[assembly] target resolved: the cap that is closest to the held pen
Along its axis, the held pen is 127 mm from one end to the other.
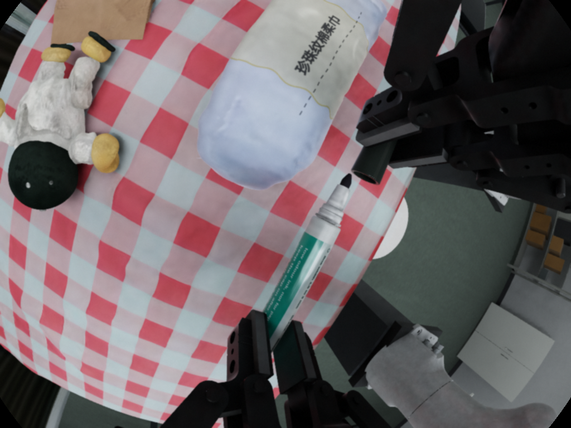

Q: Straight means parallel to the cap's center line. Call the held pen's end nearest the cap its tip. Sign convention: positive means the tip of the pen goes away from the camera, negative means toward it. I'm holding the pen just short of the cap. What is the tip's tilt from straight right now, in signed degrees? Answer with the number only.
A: 3
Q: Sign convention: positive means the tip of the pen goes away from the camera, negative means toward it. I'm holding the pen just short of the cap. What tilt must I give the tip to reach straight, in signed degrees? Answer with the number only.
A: -3
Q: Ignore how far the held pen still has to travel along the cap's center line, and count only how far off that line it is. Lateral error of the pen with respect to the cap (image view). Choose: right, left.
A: Left
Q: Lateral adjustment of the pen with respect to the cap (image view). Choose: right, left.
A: Right
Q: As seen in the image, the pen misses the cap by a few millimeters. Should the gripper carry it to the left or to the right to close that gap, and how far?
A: To the right, 7.5 mm
